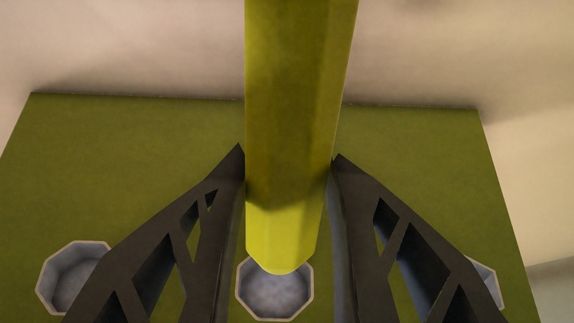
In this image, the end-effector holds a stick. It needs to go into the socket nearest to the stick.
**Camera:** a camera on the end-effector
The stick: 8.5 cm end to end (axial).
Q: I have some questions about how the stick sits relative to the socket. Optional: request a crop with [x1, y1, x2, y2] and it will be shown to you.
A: [130, 3, 450, 323]
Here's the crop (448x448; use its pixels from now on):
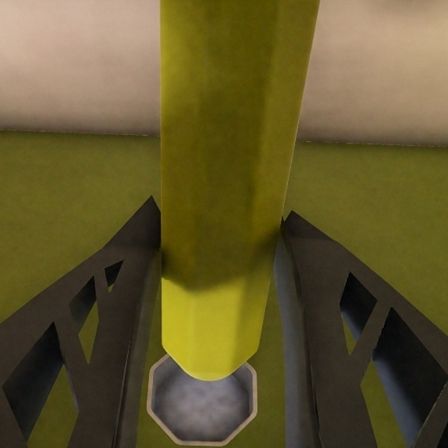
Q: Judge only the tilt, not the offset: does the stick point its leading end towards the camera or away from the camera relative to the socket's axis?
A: towards
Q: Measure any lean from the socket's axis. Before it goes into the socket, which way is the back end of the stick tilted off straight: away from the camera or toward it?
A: The back end is tilted 8° away from the camera.
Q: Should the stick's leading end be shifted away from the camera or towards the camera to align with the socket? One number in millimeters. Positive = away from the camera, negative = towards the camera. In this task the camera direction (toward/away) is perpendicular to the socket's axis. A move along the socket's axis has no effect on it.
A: 0
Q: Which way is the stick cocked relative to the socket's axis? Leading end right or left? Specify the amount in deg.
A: left, 1°
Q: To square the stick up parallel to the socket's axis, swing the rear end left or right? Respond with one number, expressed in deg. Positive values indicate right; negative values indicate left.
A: -1
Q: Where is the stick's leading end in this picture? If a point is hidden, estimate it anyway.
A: [208, 352]
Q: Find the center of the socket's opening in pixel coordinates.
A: [202, 390]
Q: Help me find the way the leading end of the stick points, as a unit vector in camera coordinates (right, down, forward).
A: [-0.06, 0.69, 0.72]
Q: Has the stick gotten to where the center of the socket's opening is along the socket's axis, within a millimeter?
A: no
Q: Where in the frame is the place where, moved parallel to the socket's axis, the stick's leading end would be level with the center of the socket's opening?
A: [206, 392]
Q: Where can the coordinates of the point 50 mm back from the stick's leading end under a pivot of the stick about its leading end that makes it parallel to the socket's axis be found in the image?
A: [218, 185]
